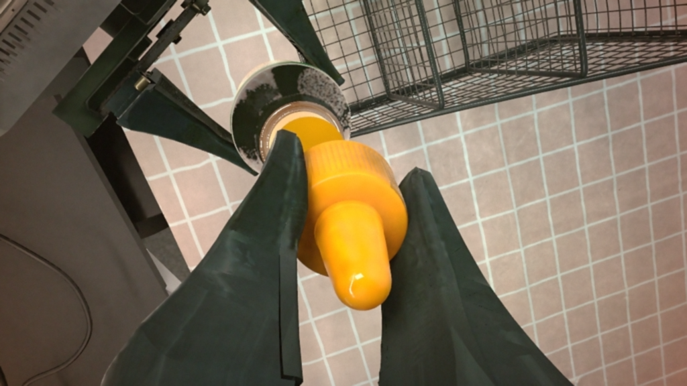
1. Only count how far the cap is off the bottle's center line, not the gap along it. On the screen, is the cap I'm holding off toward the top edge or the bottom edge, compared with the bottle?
bottom

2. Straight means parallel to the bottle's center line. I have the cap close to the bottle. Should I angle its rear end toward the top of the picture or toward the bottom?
Top

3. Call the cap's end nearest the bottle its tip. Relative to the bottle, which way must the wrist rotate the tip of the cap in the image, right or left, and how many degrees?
Left, 3 degrees

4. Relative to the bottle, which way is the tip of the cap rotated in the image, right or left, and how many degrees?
Right, 3 degrees

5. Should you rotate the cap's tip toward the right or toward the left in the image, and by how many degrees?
Toward the left, 3°

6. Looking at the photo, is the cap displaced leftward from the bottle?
No

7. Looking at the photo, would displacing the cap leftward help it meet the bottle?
Yes

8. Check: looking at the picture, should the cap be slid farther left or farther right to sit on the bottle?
Farther left
